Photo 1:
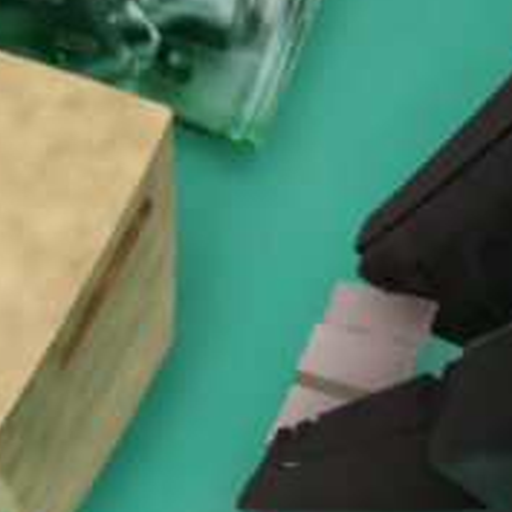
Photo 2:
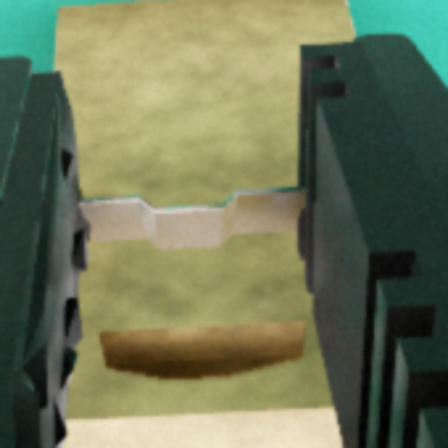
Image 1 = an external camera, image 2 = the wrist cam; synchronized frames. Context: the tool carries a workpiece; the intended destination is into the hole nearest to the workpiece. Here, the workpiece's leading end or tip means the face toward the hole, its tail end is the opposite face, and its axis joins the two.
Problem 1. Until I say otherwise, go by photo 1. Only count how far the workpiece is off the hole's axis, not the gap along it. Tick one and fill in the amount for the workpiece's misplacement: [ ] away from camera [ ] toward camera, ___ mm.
Toward camera, 2 mm
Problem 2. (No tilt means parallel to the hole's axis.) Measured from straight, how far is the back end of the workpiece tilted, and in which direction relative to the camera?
22°, toward the camera
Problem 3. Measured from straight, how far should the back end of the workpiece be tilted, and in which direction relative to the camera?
22°, away from the camera
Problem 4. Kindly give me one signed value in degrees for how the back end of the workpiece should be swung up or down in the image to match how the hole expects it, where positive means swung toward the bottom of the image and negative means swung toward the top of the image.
+8°
